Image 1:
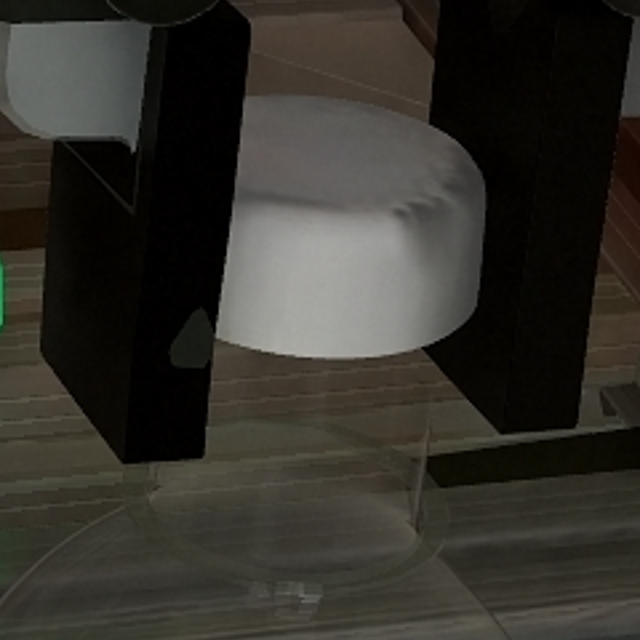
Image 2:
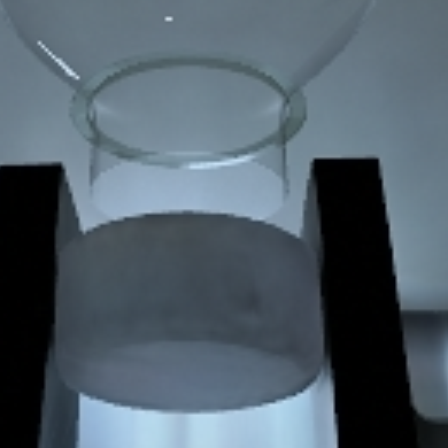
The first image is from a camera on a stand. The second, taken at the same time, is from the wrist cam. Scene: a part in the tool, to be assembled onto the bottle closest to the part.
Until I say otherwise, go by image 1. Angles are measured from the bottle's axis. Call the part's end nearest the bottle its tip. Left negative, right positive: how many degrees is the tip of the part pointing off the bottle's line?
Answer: 2°

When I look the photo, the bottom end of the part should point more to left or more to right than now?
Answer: left

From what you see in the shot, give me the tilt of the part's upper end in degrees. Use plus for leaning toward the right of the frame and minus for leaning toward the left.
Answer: -2°

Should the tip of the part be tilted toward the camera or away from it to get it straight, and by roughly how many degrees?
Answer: Away from the camera, 4°

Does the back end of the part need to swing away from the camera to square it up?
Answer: No

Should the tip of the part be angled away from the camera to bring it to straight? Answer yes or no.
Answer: yes

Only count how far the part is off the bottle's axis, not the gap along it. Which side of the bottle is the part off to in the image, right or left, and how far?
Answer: Left, 0.9 mm

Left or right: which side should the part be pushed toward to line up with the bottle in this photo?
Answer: right

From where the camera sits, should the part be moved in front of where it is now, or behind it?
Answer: in front
